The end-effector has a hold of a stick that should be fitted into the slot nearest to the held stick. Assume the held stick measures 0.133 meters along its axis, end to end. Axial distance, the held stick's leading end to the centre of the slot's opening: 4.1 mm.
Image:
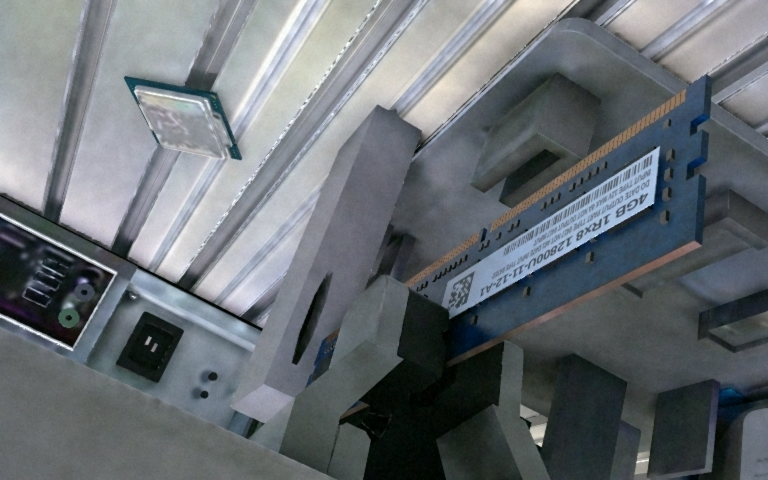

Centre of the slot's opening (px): [313, 315]
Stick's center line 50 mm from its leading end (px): [398, 335]
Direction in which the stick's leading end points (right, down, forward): [-0.47, 0.39, 0.79]
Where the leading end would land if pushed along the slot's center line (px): [301, 392]
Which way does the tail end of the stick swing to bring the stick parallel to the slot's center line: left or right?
Left
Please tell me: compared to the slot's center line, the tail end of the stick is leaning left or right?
Right
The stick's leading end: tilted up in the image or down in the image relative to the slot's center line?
Down
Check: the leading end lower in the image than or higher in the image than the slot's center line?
Lower
